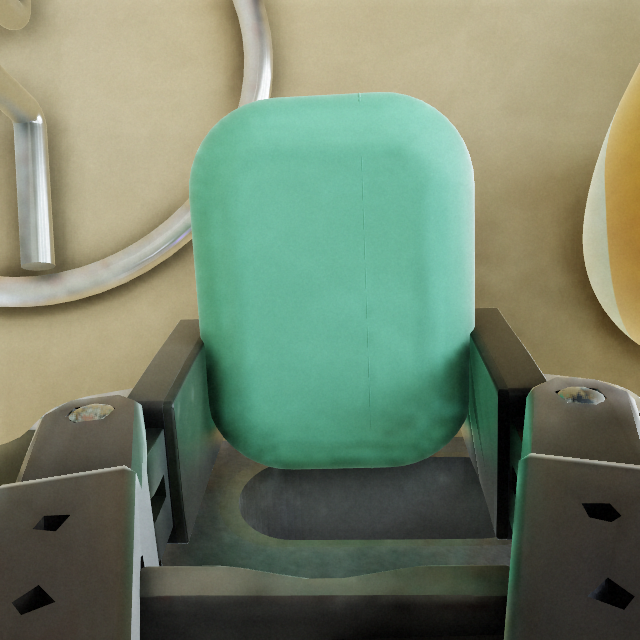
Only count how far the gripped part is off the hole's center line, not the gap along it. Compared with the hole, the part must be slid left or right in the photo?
Right

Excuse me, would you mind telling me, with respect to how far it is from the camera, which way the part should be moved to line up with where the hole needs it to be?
Nearer the camera

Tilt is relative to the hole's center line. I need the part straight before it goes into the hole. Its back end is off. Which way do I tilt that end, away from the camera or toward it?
Toward the camera.

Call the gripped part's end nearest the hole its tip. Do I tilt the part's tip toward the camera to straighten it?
No.

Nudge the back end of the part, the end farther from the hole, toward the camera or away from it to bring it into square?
Toward the camera
